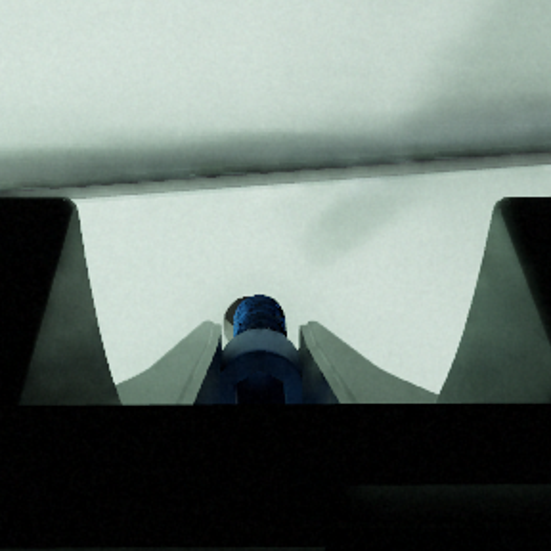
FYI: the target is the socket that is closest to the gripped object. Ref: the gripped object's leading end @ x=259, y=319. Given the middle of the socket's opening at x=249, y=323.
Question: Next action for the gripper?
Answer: Swing the gripped object's back end 5 deg right and 5 deg up in the image, pivoting on its leading end. Move the gripped object 0.5 mm left and 4.7 mm down in the image. Then slide it straight in.

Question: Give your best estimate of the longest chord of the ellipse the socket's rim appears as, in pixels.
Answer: 56 px

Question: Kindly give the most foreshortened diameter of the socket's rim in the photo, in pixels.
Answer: 52 px

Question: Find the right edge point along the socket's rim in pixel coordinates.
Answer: x=275, y=323

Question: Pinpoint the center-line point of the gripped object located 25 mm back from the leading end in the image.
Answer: x=259, y=387

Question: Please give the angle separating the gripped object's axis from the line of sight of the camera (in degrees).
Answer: 20 deg

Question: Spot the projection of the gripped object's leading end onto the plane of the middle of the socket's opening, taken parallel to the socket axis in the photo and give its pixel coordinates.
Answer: x=252, y=294
